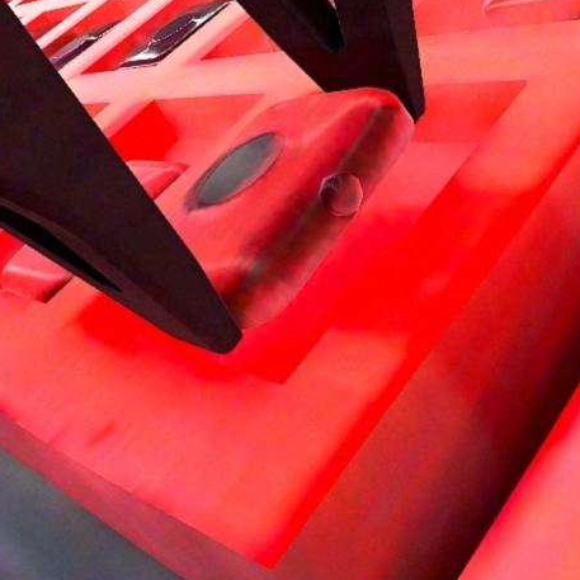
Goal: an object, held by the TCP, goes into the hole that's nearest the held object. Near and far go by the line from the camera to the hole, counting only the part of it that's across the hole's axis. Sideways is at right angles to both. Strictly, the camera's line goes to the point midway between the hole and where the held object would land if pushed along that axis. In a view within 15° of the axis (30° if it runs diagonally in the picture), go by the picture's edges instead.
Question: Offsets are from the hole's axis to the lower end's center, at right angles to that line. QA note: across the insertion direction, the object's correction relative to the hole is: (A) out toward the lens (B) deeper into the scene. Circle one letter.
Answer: B
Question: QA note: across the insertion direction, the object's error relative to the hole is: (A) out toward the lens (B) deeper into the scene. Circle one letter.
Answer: A
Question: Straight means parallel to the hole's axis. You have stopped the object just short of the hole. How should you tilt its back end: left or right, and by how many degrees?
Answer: Right, 4.9°
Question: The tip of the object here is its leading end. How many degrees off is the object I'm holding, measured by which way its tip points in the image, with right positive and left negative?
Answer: 4.9°
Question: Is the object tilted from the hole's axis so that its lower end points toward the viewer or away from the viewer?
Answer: Toward
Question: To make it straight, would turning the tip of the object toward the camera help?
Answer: No
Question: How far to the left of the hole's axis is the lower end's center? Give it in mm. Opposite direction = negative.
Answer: 5.2
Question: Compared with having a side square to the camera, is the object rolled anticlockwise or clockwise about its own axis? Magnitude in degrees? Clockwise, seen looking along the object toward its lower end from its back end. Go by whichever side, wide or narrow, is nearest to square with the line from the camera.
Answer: 25.6 degrees anticlockwise
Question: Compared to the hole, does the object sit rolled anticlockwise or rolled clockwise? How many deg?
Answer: 1.0 degrees anticlockwise
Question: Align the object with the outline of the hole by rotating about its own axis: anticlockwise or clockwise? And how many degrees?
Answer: 1.0 degrees clockwise
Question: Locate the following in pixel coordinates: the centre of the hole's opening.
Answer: (314, 202)
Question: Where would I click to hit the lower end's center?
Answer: (284, 219)
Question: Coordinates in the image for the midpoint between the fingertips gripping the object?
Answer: (309, 220)
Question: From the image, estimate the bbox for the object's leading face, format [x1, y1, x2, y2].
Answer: [138, 118, 434, 343]
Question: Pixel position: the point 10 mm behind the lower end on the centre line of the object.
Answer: (243, 170)
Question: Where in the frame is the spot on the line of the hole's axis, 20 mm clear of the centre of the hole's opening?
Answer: (249, 102)
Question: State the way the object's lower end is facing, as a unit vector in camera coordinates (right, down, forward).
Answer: [0.54, 0.74, 0.39]
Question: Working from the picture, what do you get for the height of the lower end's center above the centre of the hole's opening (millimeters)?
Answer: 4.0
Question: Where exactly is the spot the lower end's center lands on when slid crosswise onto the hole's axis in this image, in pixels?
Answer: (302, 183)
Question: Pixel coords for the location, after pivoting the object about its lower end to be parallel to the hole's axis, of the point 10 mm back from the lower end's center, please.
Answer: (249, 168)
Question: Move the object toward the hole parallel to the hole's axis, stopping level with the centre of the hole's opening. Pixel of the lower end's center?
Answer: (297, 239)
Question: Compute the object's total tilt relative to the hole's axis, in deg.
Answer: 5.3
